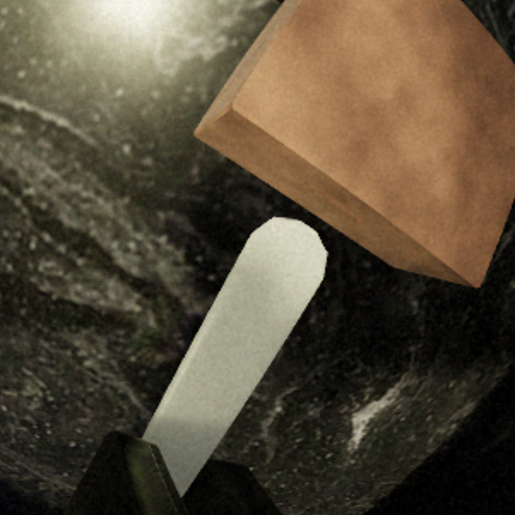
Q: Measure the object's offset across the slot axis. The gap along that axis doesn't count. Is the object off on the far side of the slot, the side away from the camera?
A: No
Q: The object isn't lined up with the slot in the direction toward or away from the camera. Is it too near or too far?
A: Too near
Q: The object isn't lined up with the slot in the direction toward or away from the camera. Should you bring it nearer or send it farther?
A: Farther
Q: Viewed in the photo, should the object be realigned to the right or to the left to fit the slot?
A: Right
